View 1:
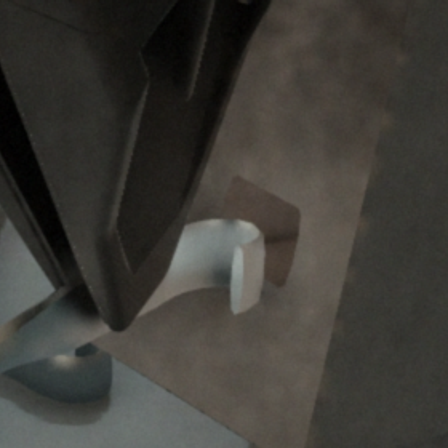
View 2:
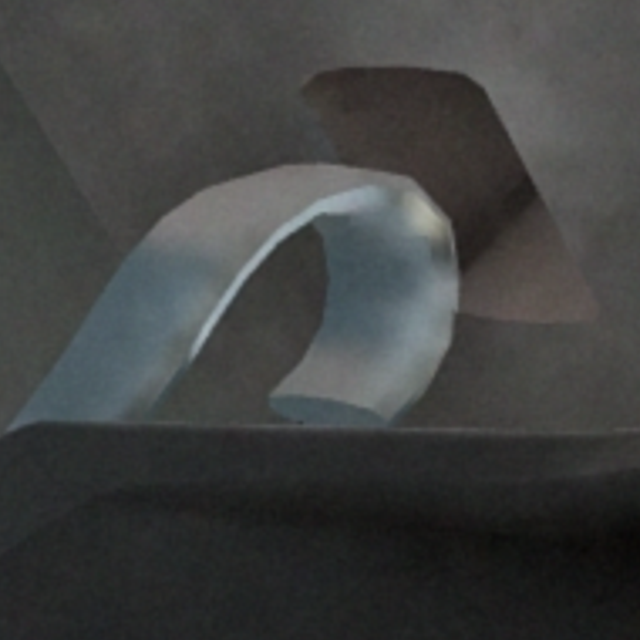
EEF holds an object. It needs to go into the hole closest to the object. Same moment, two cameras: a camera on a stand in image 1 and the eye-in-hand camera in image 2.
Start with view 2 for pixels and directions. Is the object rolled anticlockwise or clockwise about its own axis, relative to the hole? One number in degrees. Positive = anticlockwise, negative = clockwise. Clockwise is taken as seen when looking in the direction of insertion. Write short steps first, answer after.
Across its leading end, its midline runs from (330, 141) to (427, 244)
Matched to the hole, that would run from (336, 141) to (421, 244)
So it's rolled about 7° anticlockwise
Final answer: 7
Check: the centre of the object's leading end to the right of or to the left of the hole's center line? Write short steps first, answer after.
Leading end at (379, 193), hole at (446, 197)
Gap along the axis ≈ 0.6 mm
Pushed straight in, it lands at (387, 185)
Its miss has a component of 50.0 px to the left
Scale that way ≈ 21.11 px/mm
Offset = 50.0 / 21.11 = 2.4 mm
Final answer: Left
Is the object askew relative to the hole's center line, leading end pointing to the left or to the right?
Left
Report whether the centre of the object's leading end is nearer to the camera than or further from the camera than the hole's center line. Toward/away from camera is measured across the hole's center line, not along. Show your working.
View 2: leading end at (379, 193), hole at (446, 197)
View 1: leading end at (247, 253), hole at (258, 231)
Let g be the gap along the axis, d the offset away from view 2's camera, and s the offset to the right in view 2
s ≈ -2.4 mm
In view 2 it looks 2.1 mm out along the axis: 0.85 g + 0.52 d + 0.01 s = 2.1
In view 1 it looks 3.0 mm across the axis (down is positive): 1.0 d + 0.03 s = 3.0
Solving: g = 0.6 mm, d = 3.1 mm
Final answer: Further
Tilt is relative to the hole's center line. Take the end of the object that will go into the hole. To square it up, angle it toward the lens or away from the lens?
Away from the lens
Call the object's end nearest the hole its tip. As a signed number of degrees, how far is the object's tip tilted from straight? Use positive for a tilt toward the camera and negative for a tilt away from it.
+8°
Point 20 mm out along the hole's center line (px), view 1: (161, 250)
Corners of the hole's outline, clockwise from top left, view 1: (230, 171), (304, 211), (286, 291), (213, 250)
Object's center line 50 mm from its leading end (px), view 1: (38, 355)
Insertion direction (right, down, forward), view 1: [0.70, -0.16, 0.69]
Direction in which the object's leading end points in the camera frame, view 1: [0.57, -0.29, 0.77]
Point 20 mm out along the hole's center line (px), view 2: (170, 479)
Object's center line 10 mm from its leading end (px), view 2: (259, 353)
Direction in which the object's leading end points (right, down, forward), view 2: [0.59, -0.77, 0.25]
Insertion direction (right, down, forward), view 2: [0.66, -0.65, 0.39]
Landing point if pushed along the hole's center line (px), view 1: (250, 253)
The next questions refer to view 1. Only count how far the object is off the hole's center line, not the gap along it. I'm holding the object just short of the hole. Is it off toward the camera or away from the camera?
It's off away from the camera.
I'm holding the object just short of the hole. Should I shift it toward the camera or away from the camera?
I should shift it toward the camera.
